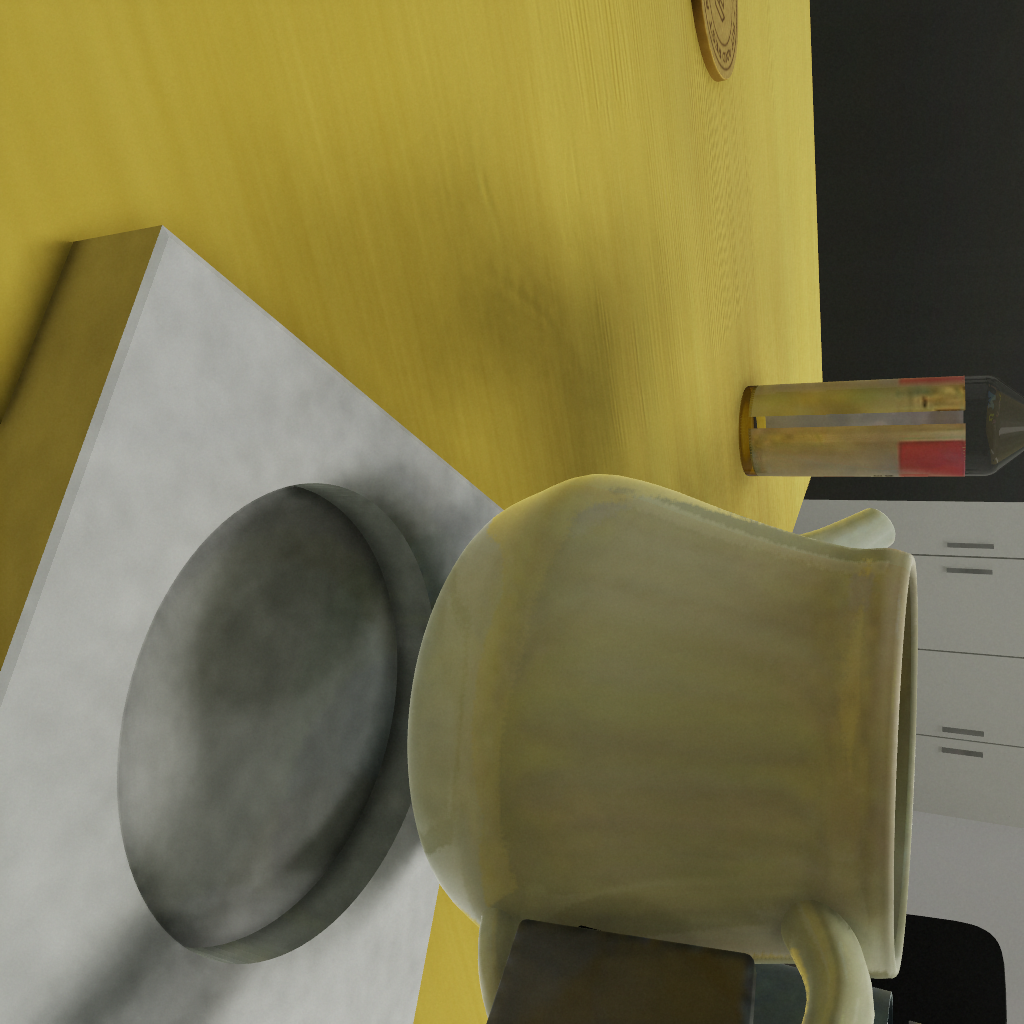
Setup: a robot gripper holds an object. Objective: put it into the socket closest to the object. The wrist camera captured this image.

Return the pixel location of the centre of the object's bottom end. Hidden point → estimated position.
[500, 696]
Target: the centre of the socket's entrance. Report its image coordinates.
[315, 711]
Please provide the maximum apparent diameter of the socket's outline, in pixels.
490 px
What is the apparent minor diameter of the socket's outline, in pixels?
303 px
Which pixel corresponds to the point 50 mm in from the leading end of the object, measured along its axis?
[766, 735]
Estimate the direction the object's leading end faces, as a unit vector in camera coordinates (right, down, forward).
[-0.88, -0.02, 0.47]
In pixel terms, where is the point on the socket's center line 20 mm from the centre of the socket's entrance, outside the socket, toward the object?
[407, 726]
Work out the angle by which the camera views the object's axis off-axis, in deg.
62 degrees
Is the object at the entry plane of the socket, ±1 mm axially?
no
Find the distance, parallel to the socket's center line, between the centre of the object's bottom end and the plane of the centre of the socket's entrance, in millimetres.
26.1 mm
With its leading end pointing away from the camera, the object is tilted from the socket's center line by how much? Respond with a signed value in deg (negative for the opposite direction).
1
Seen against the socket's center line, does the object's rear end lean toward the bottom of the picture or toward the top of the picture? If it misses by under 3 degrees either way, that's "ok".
ok
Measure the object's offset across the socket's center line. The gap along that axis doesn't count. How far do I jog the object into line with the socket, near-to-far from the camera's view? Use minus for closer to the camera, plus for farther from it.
-21.6 mm
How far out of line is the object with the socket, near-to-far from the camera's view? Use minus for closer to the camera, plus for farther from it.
+21.6 mm
